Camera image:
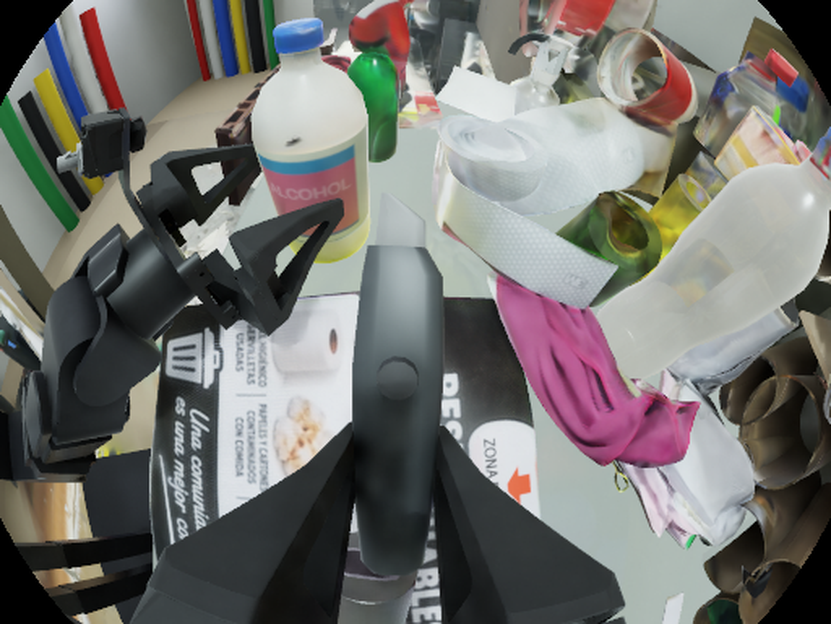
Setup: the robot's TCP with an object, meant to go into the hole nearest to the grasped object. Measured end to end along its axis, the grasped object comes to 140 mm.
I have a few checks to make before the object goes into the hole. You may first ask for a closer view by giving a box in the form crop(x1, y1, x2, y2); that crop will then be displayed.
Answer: crop(210, 254, 580, 624)
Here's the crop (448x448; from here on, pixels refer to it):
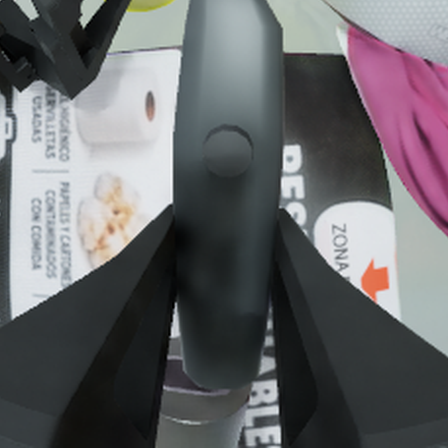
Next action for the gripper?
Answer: Tilt the object's tail end 5 deg right, pivoting on its leading end. Move the object 10.7 mm left and 10.4 mm away from the camera. Then guide it straight in.
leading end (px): (221, 379)
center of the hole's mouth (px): (192, 375)
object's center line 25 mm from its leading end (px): (223, 331)
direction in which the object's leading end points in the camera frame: [-0.05, 0.99, 0.09]
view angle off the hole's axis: 39 deg
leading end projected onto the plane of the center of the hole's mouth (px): (218, 399)
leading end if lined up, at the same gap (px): (194, 354)
